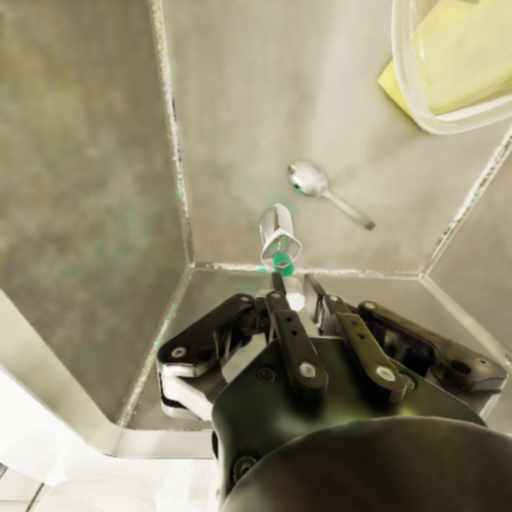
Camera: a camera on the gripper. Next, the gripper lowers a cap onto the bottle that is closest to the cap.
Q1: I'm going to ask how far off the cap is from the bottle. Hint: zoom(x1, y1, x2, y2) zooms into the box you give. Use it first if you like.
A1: zoom(220, 240, 320, 340)
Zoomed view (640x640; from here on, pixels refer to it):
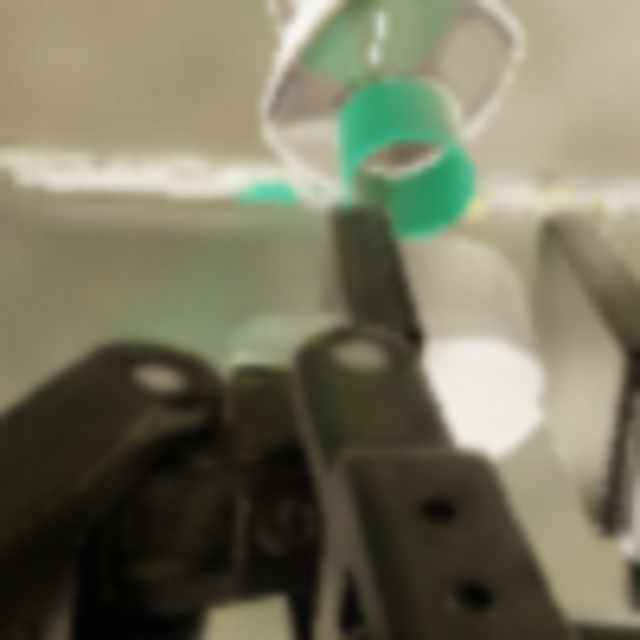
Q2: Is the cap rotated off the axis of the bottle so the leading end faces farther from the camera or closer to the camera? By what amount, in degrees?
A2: 1° closer
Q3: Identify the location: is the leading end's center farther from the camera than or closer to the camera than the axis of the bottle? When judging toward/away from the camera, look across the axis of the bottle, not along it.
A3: Closer
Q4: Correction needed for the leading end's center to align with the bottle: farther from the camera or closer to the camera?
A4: Farther
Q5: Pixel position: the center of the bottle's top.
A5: (408, 188)
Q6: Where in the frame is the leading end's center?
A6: (432, 304)
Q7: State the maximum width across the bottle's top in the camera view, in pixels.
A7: 132
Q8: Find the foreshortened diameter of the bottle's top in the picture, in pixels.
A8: 104
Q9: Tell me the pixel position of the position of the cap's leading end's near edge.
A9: (419, 238)
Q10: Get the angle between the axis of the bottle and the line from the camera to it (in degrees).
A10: 38
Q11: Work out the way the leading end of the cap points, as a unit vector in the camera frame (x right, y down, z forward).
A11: [-0.03, -0.56, 0.83]
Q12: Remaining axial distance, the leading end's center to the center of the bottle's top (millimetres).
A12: 29 mm
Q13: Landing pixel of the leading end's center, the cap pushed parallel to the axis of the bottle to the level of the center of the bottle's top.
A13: (406, 171)
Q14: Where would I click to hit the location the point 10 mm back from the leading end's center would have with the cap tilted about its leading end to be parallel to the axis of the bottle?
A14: (442, 358)
